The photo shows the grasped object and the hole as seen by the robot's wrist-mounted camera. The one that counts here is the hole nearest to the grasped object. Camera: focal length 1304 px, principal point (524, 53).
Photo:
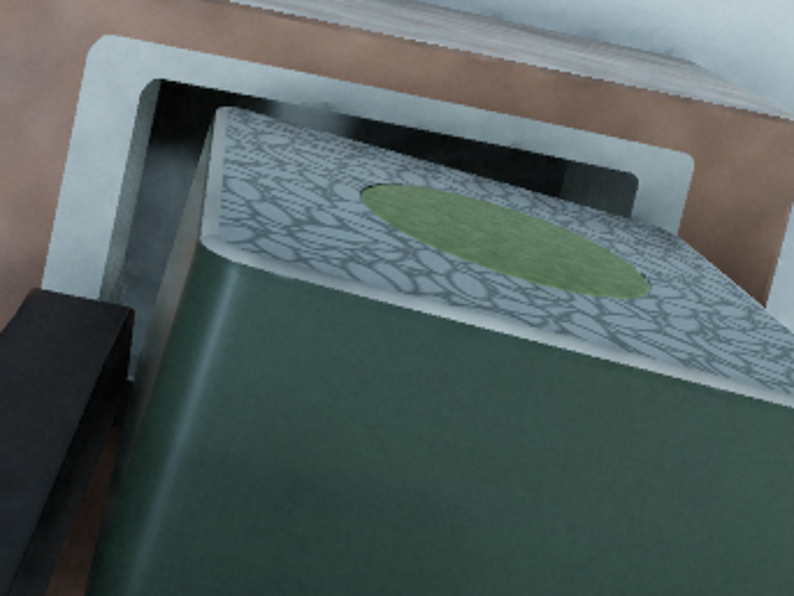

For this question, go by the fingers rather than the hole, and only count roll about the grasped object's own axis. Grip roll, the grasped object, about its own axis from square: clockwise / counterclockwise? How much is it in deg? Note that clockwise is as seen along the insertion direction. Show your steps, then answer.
Across its leading end, its midline runs from (178, 230) to (634, 347)
Square in the fingers, that would run from (175, 240) to (637, 338)
So it's rolled about 2° clockwise
So: 2° clockwise

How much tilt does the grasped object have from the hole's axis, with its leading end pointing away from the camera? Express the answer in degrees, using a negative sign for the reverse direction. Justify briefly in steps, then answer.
Leading end at (416, 291)
30 mm back along its center line: (473, 479)
If it were straight, that would be at (470, 474)
The difference has a component of 5.7 px away from the camera
At about 17.21 px/mm, that's 5.7 / 17.21 = 0.3 mm
Its tail end leans asin(0.3 / 30) = 1° that way, so its leading end points towards the camera
So: -1

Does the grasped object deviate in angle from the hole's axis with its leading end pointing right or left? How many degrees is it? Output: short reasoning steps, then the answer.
Leading end at (416, 291)
30 mm back along its center line: (473, 479)
If it were straight, that would be at (470, 474)
The difference has a component of 2.2 px right
At about 18.76 px/mm, that's 2.2 / 18.76 = 0.1 mm
Its tail end leans asin(0.1 / 30) = 0° that way
So: 0°

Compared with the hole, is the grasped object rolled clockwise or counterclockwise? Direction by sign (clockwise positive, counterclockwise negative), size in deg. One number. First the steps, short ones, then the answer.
Across its leading end, its midline runs from (178, 230) to (634, 347)
Matched to the hole, that would run from (173, 250) to (640, 328)
So it's rolled about 5° clockwise
So: 5

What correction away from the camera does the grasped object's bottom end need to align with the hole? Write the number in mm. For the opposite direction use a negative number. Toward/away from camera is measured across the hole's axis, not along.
-2.1
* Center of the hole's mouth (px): (370, 268)
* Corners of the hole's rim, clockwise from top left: (144, 74), (641, 172), (574, 443), (83, 370)
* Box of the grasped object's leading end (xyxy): [139, 99, 676, 464]
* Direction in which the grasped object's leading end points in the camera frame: [-0.18, -0.16, 0.97]
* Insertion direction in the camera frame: [-0.18, -0.15, 0.97]
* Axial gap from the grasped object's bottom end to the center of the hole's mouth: 1.7 mm
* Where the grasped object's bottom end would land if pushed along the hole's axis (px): (413, 283)
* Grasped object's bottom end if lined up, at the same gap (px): (371, 275)
